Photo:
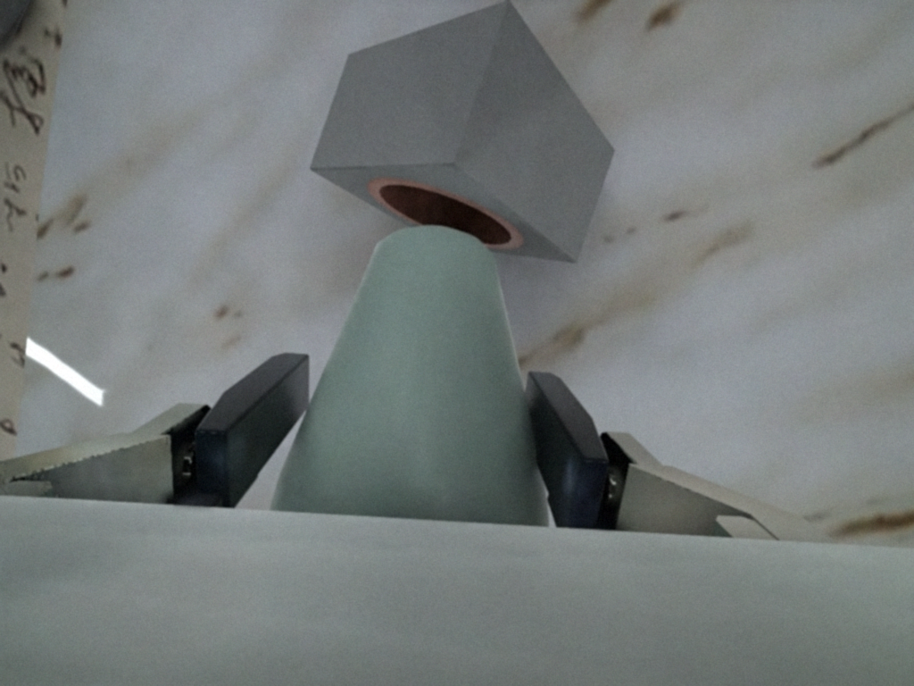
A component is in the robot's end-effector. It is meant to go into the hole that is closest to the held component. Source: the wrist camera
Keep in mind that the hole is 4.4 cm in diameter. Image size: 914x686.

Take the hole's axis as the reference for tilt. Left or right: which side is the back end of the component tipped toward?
Right
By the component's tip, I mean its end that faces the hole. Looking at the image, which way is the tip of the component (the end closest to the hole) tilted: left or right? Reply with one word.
left
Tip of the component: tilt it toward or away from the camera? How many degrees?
Toward, 8.2°
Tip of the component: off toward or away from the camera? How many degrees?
Away, 8.2°
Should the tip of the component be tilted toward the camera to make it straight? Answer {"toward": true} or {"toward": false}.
{"toward": true}
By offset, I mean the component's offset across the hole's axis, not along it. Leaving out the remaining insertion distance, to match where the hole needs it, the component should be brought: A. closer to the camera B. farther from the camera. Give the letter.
B
